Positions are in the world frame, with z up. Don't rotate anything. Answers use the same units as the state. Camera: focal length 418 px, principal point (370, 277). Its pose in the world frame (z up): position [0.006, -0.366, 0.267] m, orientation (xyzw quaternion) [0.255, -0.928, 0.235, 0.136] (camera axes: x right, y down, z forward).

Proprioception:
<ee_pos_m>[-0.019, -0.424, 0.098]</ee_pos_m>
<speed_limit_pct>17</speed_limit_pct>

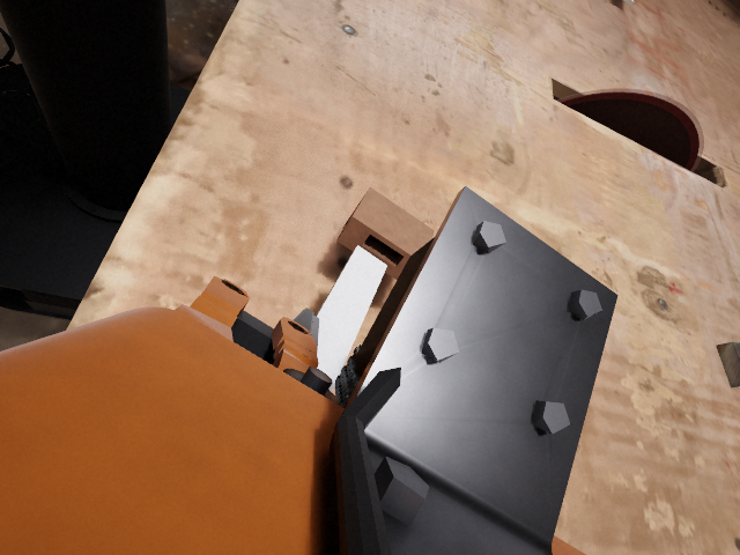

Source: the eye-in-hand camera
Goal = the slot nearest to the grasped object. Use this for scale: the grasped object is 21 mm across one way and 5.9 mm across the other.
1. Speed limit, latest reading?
17%
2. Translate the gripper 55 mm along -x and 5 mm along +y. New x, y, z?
[-0.074, -0.419, 0.098]
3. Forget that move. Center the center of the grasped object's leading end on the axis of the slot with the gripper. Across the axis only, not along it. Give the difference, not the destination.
[-0.006, 0.000, -0.001]
